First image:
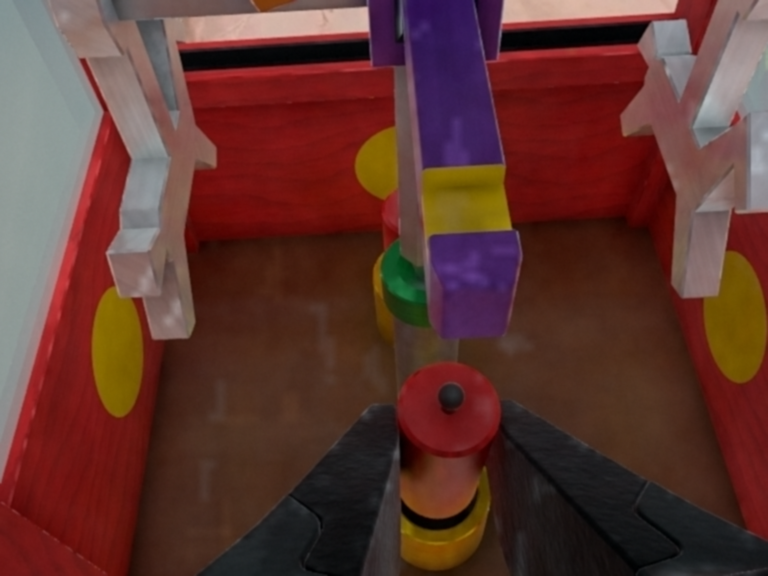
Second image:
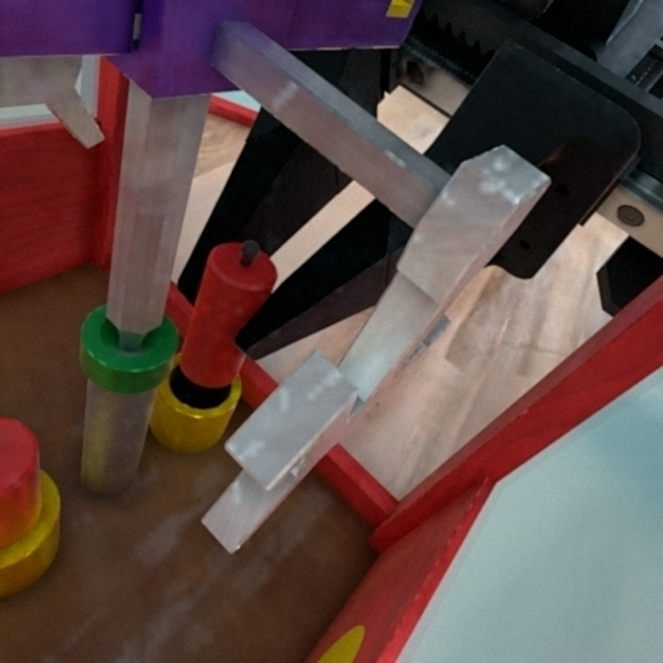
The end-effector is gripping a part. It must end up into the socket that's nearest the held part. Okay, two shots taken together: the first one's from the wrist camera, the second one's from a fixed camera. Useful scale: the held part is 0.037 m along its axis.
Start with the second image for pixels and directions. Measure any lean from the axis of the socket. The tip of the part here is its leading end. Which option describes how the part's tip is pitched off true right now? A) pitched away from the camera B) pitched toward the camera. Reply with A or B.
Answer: B

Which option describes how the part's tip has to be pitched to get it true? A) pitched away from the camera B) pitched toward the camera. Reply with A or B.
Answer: A

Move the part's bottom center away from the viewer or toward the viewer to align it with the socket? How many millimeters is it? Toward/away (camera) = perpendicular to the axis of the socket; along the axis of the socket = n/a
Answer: toward, 0.5 mm

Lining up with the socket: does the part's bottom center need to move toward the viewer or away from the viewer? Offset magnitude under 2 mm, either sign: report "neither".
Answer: neither

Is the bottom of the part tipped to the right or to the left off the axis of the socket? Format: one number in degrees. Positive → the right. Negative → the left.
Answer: 0
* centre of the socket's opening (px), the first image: [435, 487]
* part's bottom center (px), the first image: [436, 478]
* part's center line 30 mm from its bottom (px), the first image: [448, 412]
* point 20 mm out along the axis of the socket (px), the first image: [437, 443]
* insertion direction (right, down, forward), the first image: [0.04, 0.57, 0.82]
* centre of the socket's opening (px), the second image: [201, 381]
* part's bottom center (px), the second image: [209, 365]
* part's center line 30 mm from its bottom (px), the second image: [242, 271]
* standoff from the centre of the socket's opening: 6.4 mm
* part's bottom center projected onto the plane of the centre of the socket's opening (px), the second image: [203, 380]
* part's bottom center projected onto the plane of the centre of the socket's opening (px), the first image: [435, 491]

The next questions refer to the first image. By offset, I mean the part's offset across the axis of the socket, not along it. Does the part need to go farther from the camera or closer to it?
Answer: Farther from the camera, by 0.6 mm.

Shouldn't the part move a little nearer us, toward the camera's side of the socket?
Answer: No

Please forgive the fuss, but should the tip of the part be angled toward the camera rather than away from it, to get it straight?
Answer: Yes

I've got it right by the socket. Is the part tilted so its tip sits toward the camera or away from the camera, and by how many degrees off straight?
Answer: Tip away from the camera, 3°
